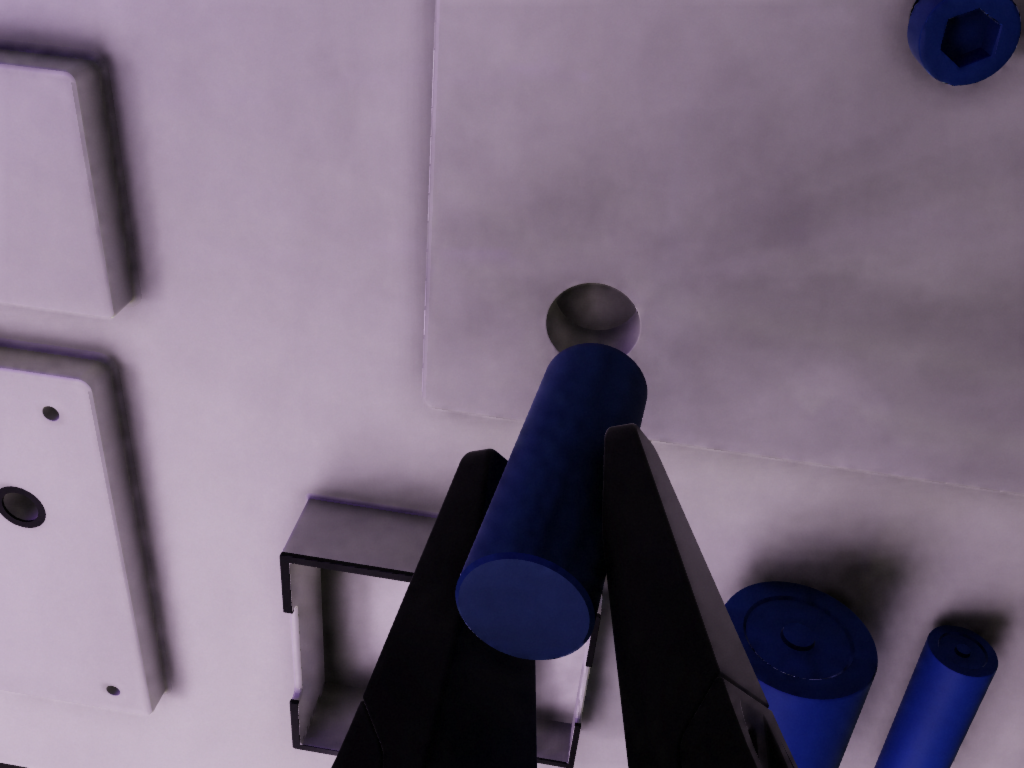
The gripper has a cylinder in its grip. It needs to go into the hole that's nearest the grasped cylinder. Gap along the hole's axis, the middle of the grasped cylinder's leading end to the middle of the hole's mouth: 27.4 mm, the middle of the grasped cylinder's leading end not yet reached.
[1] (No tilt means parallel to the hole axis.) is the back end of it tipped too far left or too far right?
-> left
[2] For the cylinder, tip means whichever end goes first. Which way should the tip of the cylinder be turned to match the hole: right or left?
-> Left
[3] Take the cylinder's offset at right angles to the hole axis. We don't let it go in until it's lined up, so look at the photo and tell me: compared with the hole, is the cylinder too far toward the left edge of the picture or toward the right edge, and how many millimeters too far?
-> Toward the right edge, 2 mm
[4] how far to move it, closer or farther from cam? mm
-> farther, 4 mm
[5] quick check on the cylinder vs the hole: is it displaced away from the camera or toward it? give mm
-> toward the camera, 4 mm
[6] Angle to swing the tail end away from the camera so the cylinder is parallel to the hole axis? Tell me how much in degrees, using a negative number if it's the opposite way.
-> 0.4
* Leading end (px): (595, 387)
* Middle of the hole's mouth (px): (592, 325)
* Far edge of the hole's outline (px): (587, 365)
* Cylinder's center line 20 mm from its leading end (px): (571, 461)
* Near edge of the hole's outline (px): (598, 283)
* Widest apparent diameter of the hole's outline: 93 px
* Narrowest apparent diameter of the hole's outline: 82 px
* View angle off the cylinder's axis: 32.4°
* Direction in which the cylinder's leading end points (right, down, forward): [0.24, -0.51, 0.83]
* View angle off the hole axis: 28.7°
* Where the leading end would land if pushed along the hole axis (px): (605, 305)
